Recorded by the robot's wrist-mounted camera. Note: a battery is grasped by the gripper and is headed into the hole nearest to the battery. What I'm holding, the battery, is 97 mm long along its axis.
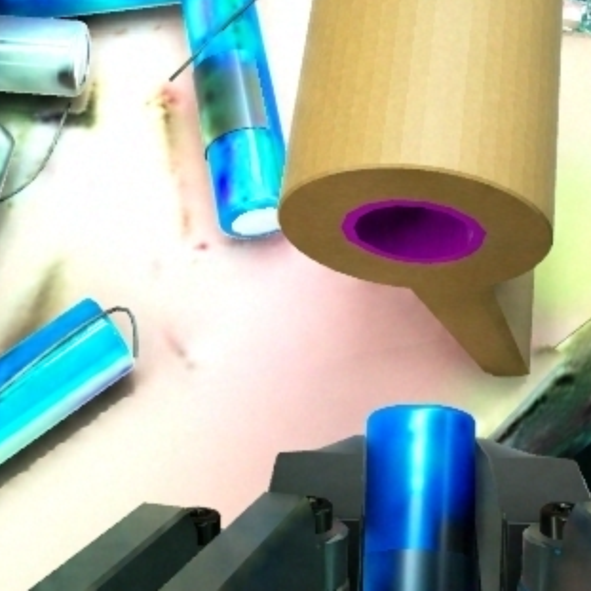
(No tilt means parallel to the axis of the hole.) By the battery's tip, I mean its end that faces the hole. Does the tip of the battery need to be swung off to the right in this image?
Yes.
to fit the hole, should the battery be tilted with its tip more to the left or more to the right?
right
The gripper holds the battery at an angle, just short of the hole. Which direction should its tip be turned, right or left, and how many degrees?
Right, 4 degrees
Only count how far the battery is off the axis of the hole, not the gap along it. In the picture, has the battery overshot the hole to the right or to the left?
It has overshot to the right.
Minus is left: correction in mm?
-4 mm
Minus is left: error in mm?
4 mm
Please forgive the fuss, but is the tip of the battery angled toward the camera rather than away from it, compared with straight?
Yes
